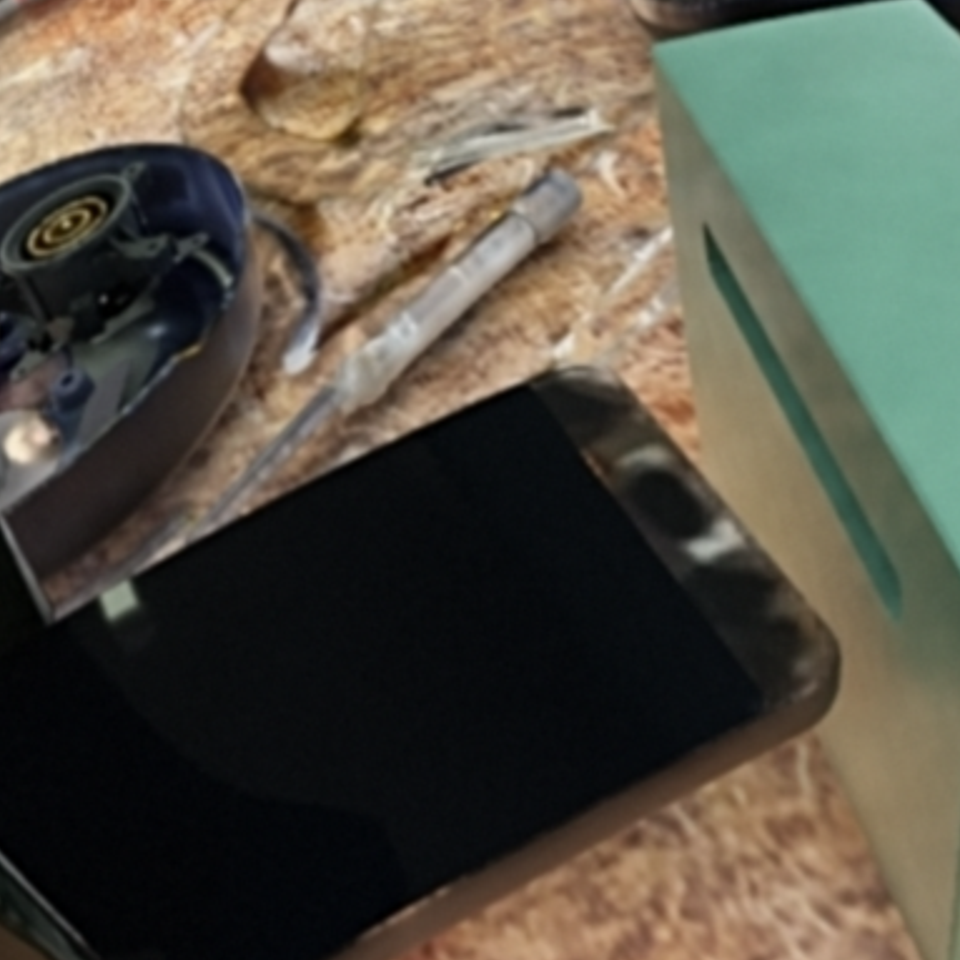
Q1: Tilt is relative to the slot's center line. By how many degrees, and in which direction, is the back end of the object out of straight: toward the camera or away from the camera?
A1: 10°, toward the camera
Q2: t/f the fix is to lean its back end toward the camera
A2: false
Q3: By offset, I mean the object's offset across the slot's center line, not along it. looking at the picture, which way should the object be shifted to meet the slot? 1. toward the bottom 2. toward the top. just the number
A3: 2
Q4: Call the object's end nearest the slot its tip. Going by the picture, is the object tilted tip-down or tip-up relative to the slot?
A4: tip-up
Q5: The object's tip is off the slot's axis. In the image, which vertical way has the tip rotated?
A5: Up
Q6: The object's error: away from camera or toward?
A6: Away from the camera.
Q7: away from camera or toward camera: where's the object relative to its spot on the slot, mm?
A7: away from camera, 10.6 mm
